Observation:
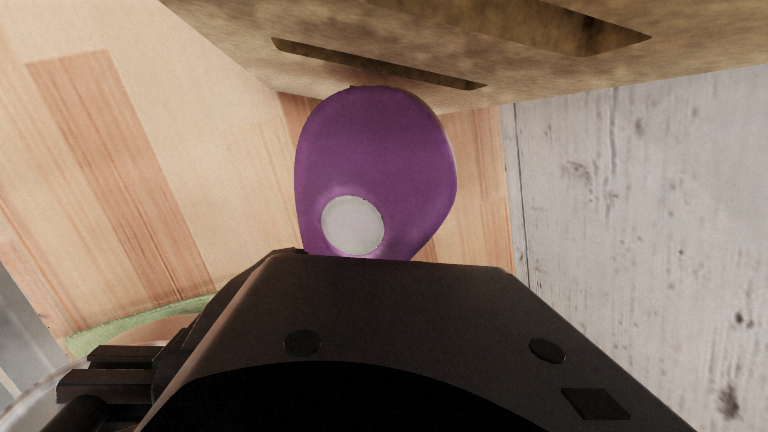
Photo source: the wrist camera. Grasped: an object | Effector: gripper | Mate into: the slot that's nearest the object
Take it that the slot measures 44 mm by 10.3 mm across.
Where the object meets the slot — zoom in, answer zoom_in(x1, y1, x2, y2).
zoom_in(210, 0, 600, 390)
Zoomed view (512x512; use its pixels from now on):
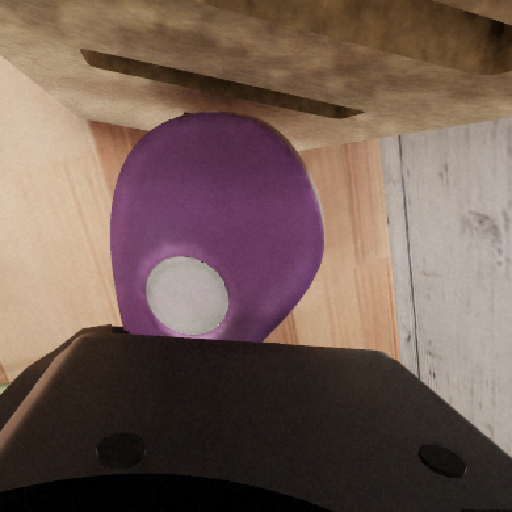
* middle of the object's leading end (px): (227, 111)
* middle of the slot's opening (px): (228, 88)
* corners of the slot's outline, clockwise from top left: (77, 46), (368, 111), (338, 119), (88, 66)
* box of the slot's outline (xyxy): [77, 46, 368, 119]
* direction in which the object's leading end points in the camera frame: [0.10, -0.91, -0.41]
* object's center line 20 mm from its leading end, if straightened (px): (211, 222)
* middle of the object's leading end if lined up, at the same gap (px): (226, 102)
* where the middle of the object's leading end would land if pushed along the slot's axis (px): (229, 98)
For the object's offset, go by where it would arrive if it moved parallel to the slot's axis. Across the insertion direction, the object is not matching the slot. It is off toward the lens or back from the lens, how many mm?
Back from the lens, 7.2 mm.
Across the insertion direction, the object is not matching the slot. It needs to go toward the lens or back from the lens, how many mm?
Toward the lens, 7.2 mm.
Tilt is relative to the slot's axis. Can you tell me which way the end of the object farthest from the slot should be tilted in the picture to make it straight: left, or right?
Left
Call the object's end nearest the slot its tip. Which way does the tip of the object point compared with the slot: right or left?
Left
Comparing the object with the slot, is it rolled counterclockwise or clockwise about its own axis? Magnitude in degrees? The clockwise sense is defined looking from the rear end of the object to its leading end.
22° counterclockwise
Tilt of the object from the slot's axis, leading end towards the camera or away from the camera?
towards
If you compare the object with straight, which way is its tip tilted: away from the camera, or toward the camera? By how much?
Toward the camera, 10 degrees
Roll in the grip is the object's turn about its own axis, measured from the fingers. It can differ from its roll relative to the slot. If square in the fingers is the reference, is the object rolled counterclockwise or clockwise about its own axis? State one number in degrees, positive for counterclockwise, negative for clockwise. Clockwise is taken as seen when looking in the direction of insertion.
17
